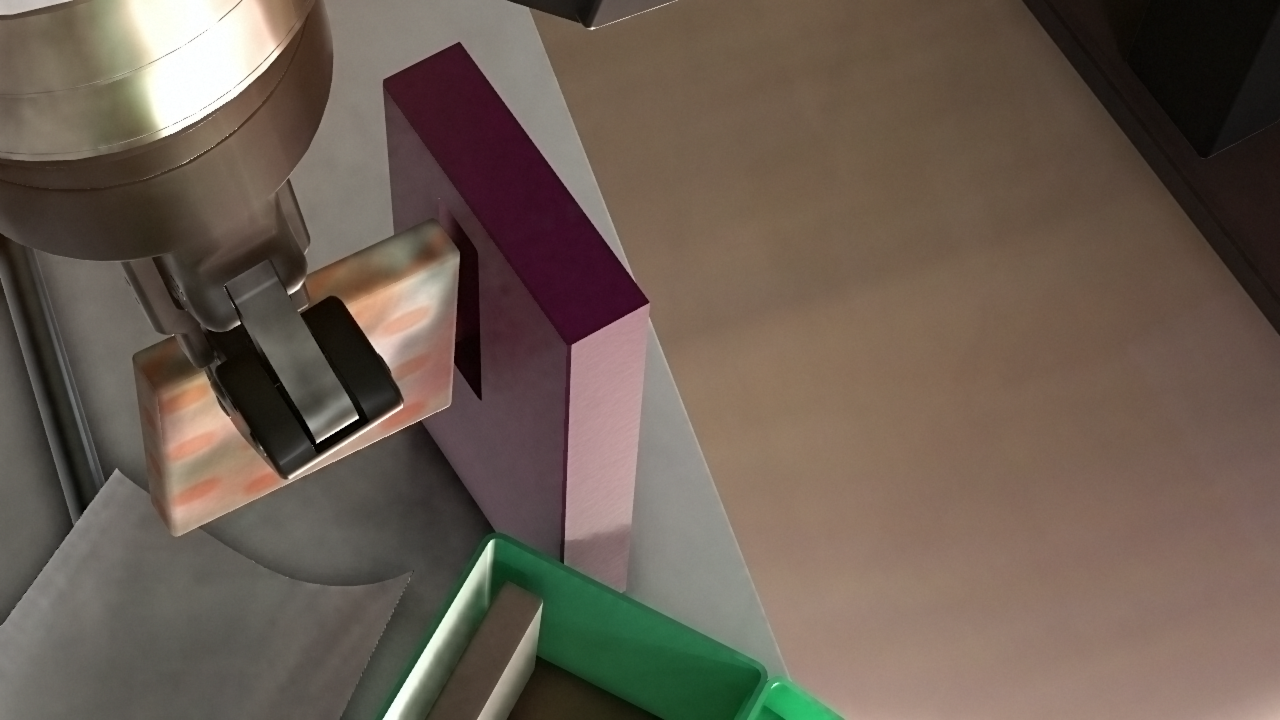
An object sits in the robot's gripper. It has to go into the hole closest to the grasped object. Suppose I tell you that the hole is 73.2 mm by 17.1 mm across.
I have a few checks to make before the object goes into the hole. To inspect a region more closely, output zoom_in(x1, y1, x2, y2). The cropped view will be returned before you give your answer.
zoom_in(40, 130, 500, 590)
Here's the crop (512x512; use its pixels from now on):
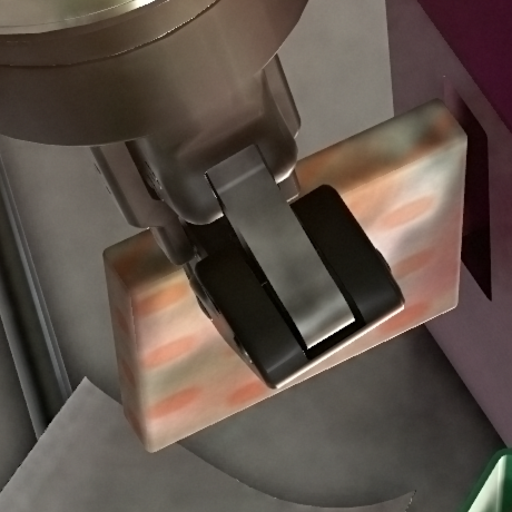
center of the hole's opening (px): (468,193)
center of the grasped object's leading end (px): (450,204)
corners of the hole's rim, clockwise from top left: (443,71), (487,134), (491,304), (451,246)
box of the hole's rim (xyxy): [443, 71, 491, 304]
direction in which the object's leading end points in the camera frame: [0.83, -0.43, 0.35]
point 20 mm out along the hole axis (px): (386,237)
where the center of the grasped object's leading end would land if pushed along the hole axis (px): (469,194)
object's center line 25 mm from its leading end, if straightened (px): (346,259)
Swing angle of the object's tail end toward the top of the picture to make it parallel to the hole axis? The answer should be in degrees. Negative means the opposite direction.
-1
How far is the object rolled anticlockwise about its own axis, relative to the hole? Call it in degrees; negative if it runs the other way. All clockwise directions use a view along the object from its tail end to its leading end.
1
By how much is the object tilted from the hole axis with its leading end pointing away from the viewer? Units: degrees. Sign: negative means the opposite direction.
4
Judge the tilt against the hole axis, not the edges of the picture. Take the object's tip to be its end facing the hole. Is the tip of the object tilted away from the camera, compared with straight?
Yes
